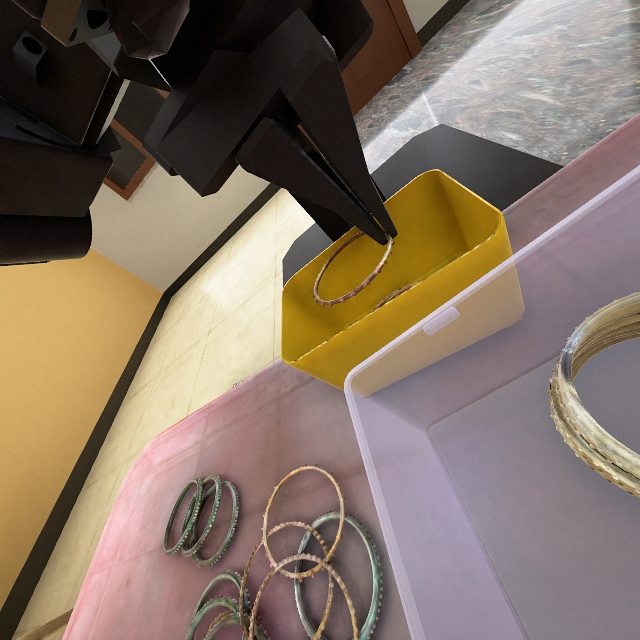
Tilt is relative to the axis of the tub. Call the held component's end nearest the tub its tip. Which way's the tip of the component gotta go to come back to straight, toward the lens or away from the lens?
Away
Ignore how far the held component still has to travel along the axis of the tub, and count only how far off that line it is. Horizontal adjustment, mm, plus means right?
4.3 mm
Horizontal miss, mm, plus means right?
-4.3 mm
